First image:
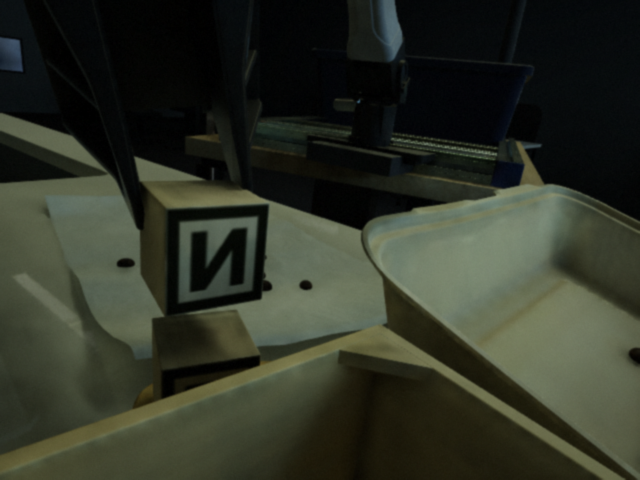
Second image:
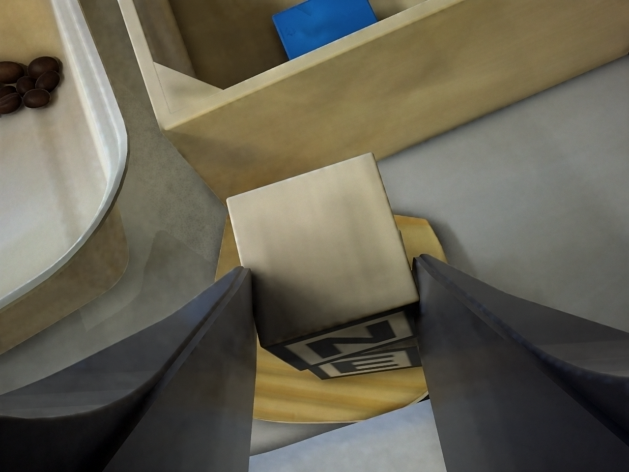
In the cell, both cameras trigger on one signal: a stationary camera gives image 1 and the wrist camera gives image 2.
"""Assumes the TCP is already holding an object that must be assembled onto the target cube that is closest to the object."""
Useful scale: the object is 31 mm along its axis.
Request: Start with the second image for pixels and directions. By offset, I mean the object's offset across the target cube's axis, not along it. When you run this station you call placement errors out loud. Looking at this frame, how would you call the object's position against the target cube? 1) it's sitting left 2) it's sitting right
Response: 2
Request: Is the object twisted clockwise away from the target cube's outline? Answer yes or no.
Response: No
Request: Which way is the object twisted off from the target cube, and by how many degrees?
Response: Counterclockwise, 8.4°
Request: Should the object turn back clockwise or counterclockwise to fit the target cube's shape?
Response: clockwise
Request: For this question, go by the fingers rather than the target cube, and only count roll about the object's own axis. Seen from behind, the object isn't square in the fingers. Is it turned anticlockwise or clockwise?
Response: anticlockwise
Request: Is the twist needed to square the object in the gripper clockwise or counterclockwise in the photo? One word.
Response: clockwise
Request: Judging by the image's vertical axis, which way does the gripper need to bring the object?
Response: Up
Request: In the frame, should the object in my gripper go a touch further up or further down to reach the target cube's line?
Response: up
